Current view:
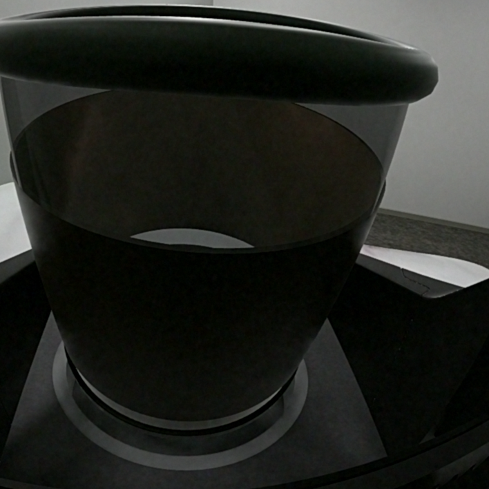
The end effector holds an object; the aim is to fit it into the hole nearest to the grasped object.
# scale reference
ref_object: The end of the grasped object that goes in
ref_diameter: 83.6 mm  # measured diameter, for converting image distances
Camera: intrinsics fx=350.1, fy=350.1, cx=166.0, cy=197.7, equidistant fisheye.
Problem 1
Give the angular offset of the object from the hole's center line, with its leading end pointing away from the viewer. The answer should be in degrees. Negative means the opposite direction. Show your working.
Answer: If it were straight, the object would be seen about 52° from end-on
It's seen about 36° from end-on
Its tail end leans 52 - 36 = 16° toward the viewer, so its leading end points away from the viewer
So: 16

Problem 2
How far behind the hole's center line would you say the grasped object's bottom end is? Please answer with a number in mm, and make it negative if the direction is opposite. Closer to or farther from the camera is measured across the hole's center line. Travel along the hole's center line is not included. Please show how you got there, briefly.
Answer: Leading end at [183, 329], hole at [181, 359]
Gap along the axis ≈ 15.0 mm
Pushed straight in, it lands at [181, 359]
Its miss has a component of 0.5 px away from the viewer
Scale that way ≈ 1.76 px/mm
Offset = 0.5 / 1.76 = 0.3 mm
So: 0.3

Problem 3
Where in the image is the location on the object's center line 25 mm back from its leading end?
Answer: [188, 280]

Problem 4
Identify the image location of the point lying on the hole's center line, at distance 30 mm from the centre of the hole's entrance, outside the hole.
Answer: [187, 294]

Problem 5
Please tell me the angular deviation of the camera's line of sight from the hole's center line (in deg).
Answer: 47

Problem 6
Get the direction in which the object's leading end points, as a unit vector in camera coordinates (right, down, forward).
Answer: [-0.02, 0.84, 0.54]

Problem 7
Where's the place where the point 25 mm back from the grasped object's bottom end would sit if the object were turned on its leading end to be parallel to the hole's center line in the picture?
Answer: [188, 268]
